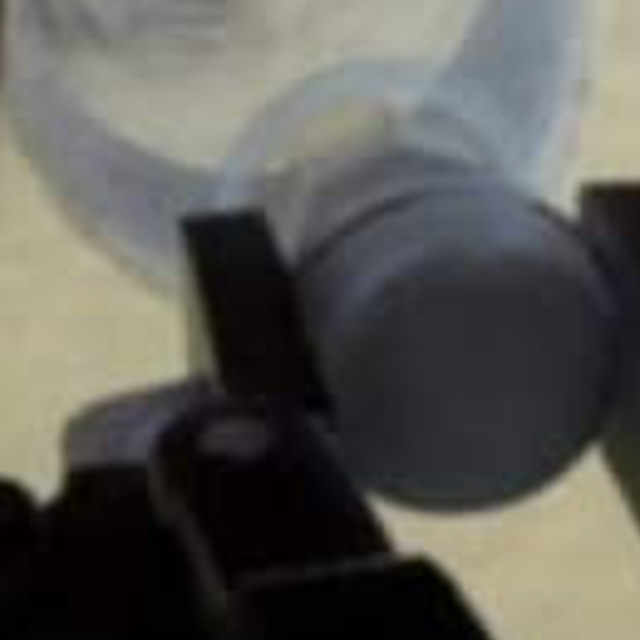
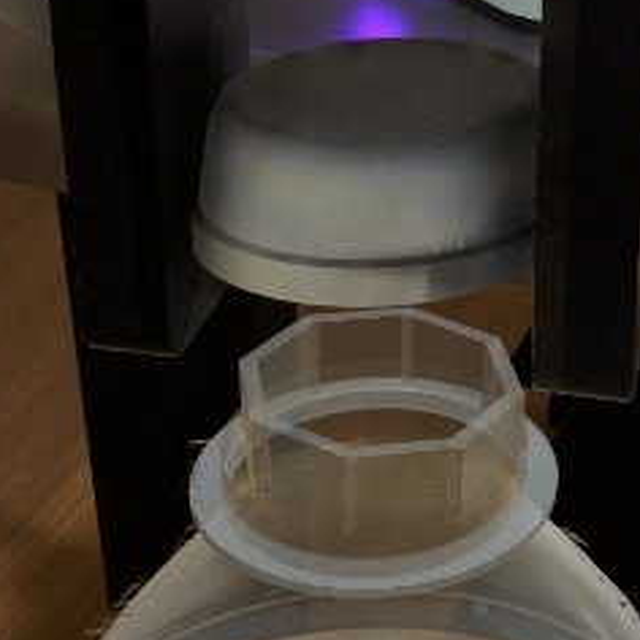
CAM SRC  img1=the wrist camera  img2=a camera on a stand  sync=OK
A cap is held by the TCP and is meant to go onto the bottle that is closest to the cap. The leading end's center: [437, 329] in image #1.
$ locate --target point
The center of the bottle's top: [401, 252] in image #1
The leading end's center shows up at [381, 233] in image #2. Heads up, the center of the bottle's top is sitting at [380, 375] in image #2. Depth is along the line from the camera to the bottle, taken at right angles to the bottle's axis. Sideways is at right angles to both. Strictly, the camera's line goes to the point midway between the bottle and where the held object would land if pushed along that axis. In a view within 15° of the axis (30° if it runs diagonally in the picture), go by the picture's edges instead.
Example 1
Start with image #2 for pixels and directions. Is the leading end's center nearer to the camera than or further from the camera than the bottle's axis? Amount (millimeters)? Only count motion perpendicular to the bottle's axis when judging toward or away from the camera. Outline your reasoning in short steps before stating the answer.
Image #2: leading end at [381, 233], bottle at [380, 375]
Image #1: leading end at [437, 329], bottle at [401, 252]
Let g be the gap along the axis, d the offset away from image #2's camera, and s the offset to the right in image #2
s ≈ 0.1 mm
In image #2 it looks 11.1 mm out along the axis: 0.84 g + 0.54 d = 11.1
In image #1 it looks 7.1 mm out along the axis: 0.49 g - 0.86 d + 0.13 s = 7.1
Solving: g = 13.5 mm, d = -0.5 mm
Answer: Nearer, 0.5 mm
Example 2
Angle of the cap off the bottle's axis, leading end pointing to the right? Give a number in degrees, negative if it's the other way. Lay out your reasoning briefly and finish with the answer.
Leading end at [381, 233]
10 mm back along its center line: [380, 110]
If it were straight, that would be at [381, 114]
The difference has a component of 1.1 px to the left
At about 13.4 px/mm, that's 1.1 / 13.4 = 0.1 mm
Its rear end leans asin(0.1 / 10) = 1° that way, so its leading end points to the right
Answer: 1
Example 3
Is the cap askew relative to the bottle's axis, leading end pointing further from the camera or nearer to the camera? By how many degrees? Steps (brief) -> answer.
Leading end at [381, 233]
10 mm back along its center line: [380, 110]
If it were straight, that would be at [381, 114]
The difference has a component of 4.2 px further from the camera
At about 5.59 px/mm, that's 4.2 / 5.59 = 0.8 mm
Its rear end leans asin(0.8 / 10) = 5° that way, so its leading end points nearer to the camera
Answer: Nearer, 5°
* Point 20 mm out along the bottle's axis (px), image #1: [451, 361]
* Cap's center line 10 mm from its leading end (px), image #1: [461, 381]
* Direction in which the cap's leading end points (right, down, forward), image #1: [-0.02, -0.41, 0.91]
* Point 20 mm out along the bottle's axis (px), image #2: [379, 154]
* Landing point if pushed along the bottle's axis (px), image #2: [381, 379]
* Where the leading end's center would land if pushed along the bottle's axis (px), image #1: [404, 257]
